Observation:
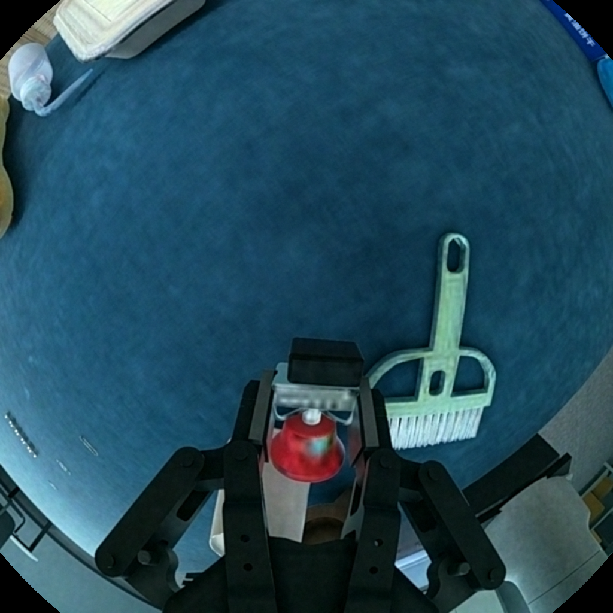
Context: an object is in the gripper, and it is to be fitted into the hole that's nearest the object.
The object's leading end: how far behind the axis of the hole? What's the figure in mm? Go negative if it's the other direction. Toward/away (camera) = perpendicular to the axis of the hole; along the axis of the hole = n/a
-2.4
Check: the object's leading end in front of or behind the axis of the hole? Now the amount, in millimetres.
2.4 mm in front
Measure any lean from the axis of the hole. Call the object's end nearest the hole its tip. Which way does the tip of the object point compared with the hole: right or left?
Left
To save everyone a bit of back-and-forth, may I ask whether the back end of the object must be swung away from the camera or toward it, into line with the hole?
Away
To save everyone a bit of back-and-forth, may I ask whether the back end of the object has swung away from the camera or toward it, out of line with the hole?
Toward
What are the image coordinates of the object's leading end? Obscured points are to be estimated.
[306, 456]
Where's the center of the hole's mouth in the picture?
[322, 537]
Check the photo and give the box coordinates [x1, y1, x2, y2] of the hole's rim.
[295, 516, 349, 560]
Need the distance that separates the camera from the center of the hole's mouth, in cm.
22.7 cm
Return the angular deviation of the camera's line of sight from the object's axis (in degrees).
45
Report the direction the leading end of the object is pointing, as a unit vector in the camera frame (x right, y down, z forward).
[-0.09, 0.97, 0.23]
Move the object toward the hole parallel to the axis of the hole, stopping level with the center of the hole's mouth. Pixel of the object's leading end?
[333, 536]
